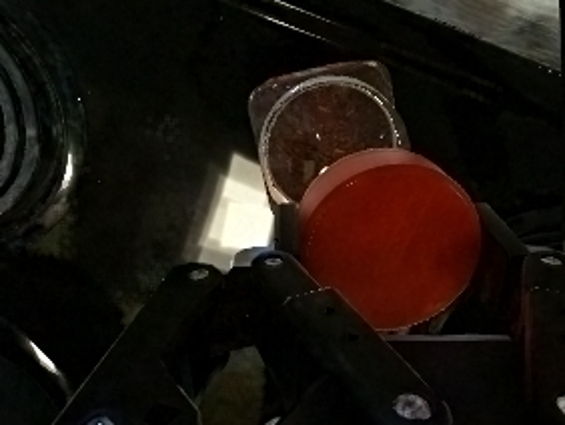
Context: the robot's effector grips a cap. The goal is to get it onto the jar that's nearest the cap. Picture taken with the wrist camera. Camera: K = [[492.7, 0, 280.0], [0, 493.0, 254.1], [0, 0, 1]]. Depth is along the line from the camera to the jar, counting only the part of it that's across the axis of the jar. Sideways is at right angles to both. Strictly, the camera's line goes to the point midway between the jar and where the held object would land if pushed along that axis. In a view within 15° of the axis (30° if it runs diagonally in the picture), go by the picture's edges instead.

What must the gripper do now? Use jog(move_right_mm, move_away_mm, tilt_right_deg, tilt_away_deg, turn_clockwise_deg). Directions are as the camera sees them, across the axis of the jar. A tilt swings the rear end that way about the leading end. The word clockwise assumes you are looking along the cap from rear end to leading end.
jog(-0.6, -25.7, 0, -5, 0)
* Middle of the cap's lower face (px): [376, 229]
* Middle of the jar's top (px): [336, 161]
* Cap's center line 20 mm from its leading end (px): [390, 253]
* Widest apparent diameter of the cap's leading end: 169 px
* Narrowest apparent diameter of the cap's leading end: 148 px
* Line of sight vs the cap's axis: 25 degrees
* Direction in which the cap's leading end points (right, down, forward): [-0.04, -0.42, 0.91]

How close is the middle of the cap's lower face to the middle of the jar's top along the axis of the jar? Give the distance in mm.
Unclear from nearly end-on: roughly 3 to 21 mm. A side view would settle it.
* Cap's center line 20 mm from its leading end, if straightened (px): [388, 249]
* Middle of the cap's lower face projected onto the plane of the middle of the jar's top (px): [372, 222]
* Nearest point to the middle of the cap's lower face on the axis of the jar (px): [338, 165]
